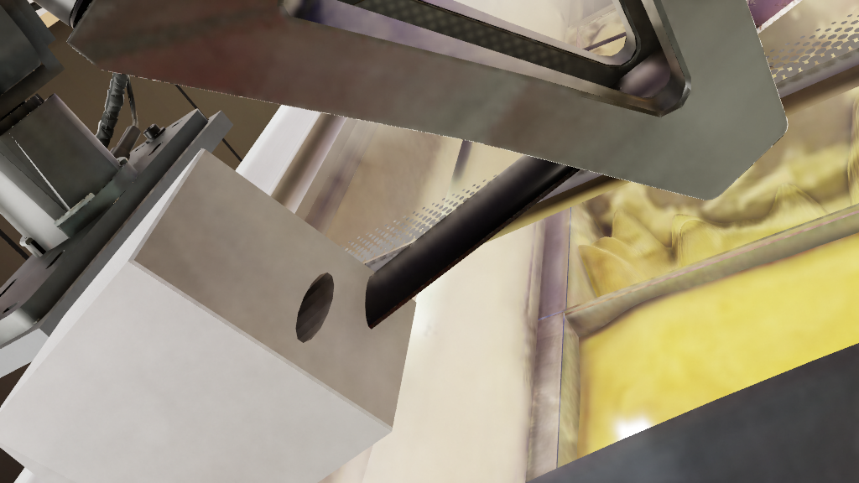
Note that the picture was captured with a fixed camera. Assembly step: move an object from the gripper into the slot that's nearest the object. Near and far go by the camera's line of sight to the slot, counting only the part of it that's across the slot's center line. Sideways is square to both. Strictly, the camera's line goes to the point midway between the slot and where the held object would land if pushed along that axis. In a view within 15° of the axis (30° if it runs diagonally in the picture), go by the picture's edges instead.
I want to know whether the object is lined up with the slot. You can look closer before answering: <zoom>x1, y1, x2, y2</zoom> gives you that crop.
<zoom>180, 13, 650, 483</zoom>
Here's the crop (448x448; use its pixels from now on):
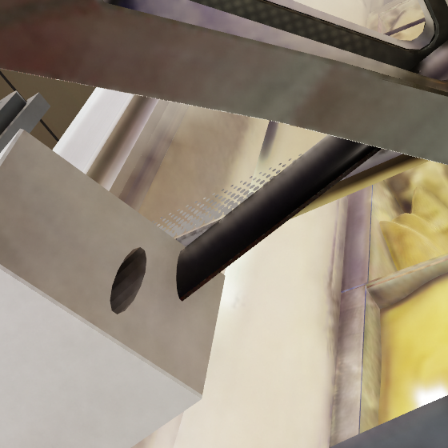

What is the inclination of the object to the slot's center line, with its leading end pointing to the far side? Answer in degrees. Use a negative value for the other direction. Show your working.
If it were straight, the object would be seen about 53° from end-on
It's seen about 68° from end-on
Its rear end leans 68 - 53 = 15° to the far side, so its leading end points to the near side
Answer: -15

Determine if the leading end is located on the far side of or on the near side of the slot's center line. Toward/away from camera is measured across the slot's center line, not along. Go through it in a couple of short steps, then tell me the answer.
Leading end at (182, 273), slot at (129, 278)
Gap along the axis ≈ 16.6 mm
Pushed straight in, it lands at (125, 321)
Its miss has a component of 30.8 px to the near side
Scale that way ≈ 3.71 px/mm
Offset = 30.8 / 3.71 = 8.3 mm
Answer: near side

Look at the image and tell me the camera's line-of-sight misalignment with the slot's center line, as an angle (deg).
50°

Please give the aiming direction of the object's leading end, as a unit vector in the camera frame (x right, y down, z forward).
[-0.76, 0.59, 0.27]

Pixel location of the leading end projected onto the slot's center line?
(183, 230)

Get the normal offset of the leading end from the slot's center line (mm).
9.9 mm
